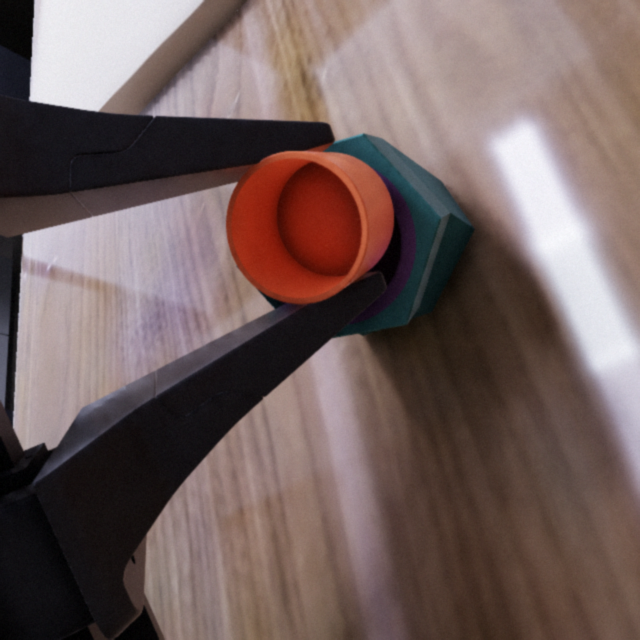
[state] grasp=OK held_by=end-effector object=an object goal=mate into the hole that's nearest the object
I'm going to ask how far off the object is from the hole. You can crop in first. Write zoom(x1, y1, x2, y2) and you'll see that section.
zoom(220, 80, 520, 380)
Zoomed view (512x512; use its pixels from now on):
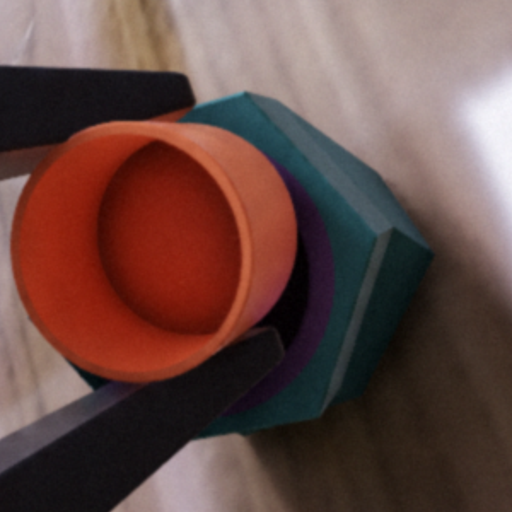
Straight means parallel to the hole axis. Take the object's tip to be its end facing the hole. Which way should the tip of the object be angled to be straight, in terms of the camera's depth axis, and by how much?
Away from the camera, 2.0°
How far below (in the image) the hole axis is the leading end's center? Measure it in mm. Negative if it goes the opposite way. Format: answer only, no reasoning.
-6
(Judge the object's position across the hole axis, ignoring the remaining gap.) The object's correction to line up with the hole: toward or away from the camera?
Away
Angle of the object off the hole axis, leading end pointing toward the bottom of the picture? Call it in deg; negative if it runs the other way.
-0.9
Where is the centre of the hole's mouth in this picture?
(191, 279)
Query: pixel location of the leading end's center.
(193, 235)
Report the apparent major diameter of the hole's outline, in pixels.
239
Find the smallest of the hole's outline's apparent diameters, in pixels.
226
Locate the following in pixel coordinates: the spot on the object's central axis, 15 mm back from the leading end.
(156, 246)
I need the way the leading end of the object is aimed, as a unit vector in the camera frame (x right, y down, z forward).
[0.31, -0.24, 0.92]
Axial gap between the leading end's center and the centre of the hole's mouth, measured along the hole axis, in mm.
2 mm
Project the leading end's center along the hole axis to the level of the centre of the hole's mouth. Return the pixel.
(196, 234)
